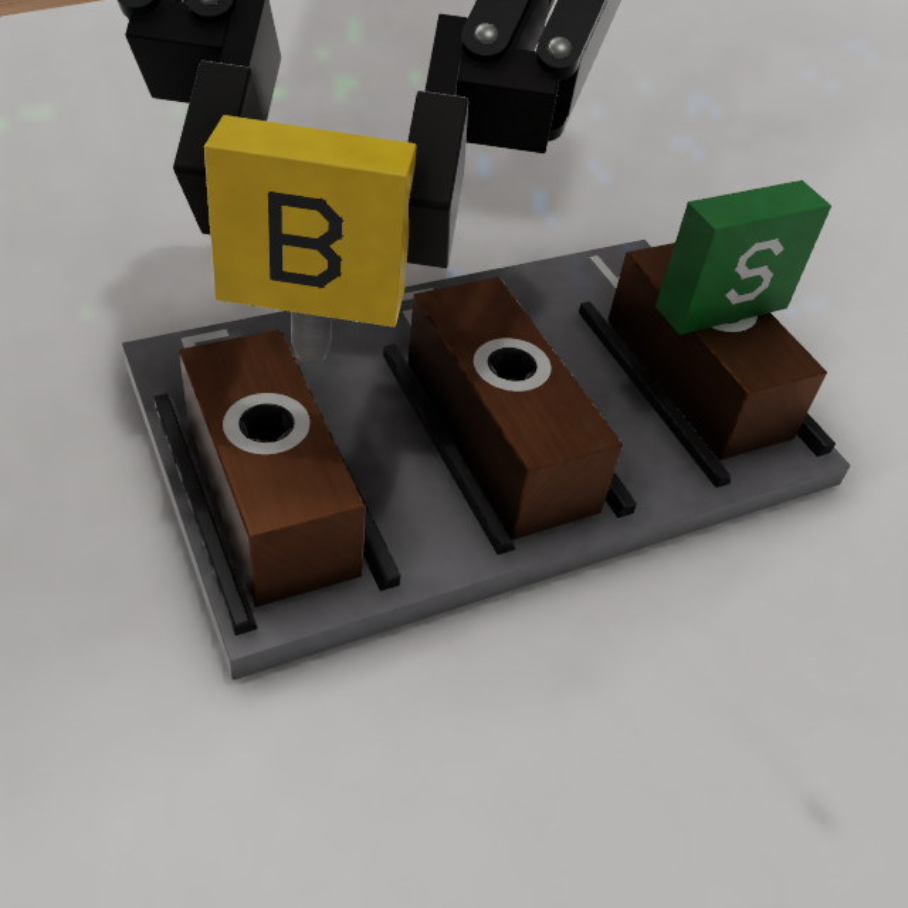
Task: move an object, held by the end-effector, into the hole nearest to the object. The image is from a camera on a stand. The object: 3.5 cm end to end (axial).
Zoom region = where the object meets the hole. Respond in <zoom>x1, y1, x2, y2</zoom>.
<zoom>140, 160, 480, 500</zoom>
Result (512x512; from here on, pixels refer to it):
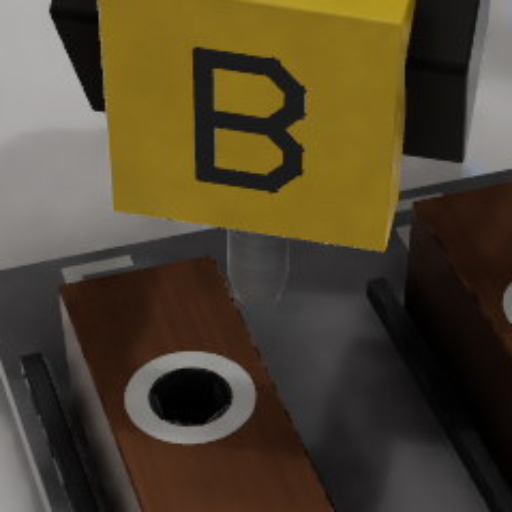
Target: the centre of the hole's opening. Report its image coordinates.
(190, 396)
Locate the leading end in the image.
(257, 295)
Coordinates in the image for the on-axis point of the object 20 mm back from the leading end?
(258, 125)
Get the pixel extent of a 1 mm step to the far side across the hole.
6.6
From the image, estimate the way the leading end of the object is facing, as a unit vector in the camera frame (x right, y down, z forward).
[-0.10, 0.71, 0.69]
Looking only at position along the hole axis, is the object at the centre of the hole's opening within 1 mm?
no
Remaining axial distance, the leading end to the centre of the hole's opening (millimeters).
15.3 mm
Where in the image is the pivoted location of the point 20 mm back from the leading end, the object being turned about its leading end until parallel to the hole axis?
(256, 132)
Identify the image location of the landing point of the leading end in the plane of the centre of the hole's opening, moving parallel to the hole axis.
(258, 400)
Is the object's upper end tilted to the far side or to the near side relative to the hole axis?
far side
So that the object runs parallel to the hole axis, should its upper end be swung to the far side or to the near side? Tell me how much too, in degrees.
3° to the near side
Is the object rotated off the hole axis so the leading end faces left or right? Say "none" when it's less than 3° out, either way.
none
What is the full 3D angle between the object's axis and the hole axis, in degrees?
3
